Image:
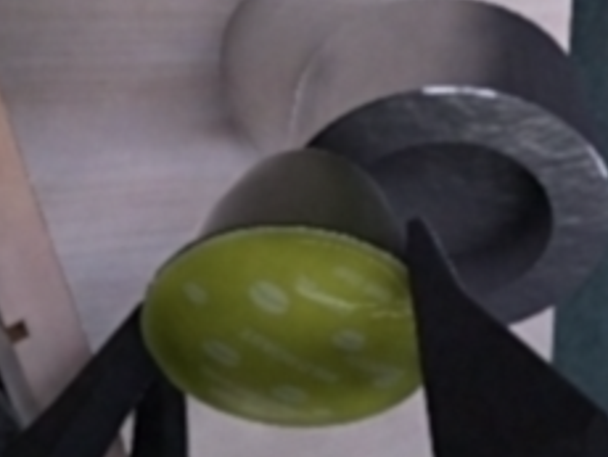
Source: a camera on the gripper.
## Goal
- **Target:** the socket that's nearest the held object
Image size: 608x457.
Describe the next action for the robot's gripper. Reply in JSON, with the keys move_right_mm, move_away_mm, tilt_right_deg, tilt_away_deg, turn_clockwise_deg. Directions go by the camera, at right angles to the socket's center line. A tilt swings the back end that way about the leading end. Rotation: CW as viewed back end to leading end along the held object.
{"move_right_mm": 28.8, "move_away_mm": 6.3, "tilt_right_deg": 0, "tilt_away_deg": -1, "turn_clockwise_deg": 0}

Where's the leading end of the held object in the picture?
(308, 198)

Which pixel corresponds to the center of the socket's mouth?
(444, 225)

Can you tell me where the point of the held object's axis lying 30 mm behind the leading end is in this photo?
(295, 314)

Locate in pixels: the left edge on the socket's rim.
(336, 221)

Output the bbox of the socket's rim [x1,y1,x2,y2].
[337, 141, 553, 300]

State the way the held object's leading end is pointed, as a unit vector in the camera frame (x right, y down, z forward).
[0.03, -0.55, 0.84]

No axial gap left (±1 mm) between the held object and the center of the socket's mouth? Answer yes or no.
yes

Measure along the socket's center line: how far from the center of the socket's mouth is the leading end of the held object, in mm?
0.3 mm

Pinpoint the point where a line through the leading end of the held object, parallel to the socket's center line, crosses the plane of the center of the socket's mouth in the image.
(308, 197)

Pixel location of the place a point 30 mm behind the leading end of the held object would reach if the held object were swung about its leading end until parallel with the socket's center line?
(293, 312)
